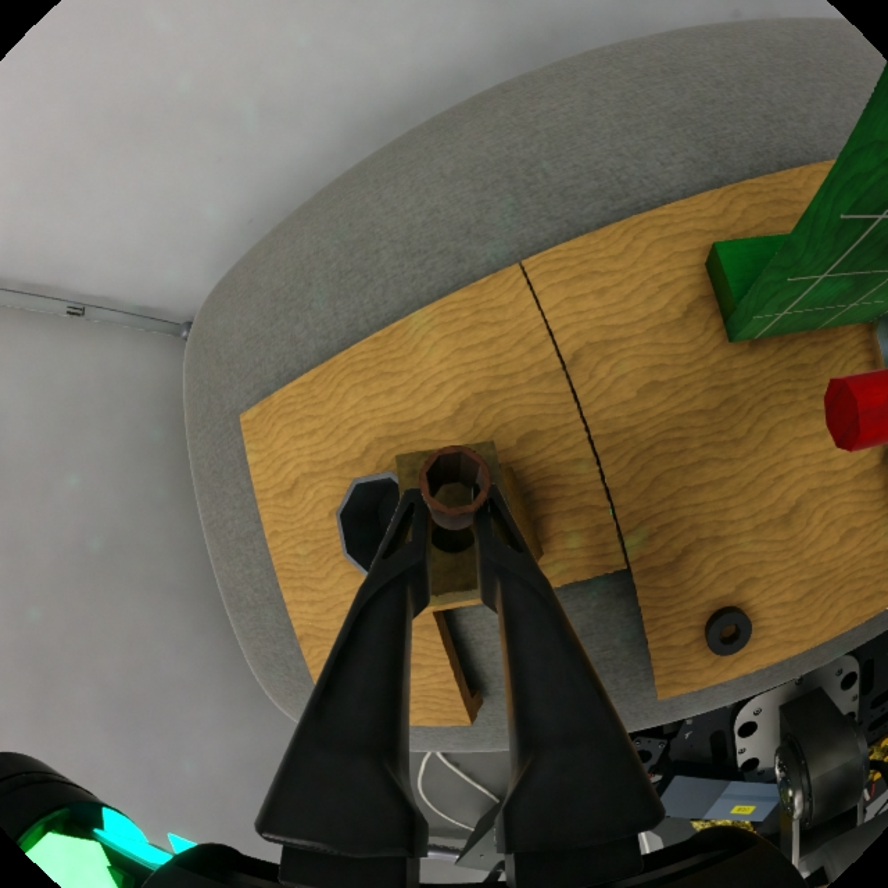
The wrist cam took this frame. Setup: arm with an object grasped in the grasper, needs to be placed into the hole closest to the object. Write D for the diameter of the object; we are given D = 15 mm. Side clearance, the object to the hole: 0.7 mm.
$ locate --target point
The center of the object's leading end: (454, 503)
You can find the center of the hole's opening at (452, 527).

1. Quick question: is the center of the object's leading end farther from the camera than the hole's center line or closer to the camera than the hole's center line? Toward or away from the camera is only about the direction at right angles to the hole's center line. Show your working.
Leading end at (454, 503), hole at (452, 527)
Gap along the axis ≈ 16.4 mm
Pushed straight in, it lands at (453, 522)
Its miss has a component of 5.8 px farther from the camera
Scale that way ≈ 3.0 px/mm
Offset = 5.8 / 3.0 = 1.9 mm
=> farther
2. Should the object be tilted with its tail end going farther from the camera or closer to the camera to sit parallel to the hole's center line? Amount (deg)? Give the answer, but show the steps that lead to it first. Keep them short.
If it were straight, the object would be seen about 21° from end-on
It's seen about 9° from end-on
Its tail end leans 21 - 9 = 12° closer to the camera, so its leading end points farther from the camera
=> farther, 12 degrees
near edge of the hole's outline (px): (452, 553)
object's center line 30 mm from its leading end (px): (455, 479)
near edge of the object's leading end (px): (453, 530)
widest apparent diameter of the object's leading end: 54 px
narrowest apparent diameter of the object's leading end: 52 px
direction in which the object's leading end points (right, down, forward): [0.02, 0.31, 0.95]
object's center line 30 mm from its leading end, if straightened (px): (455, 452)
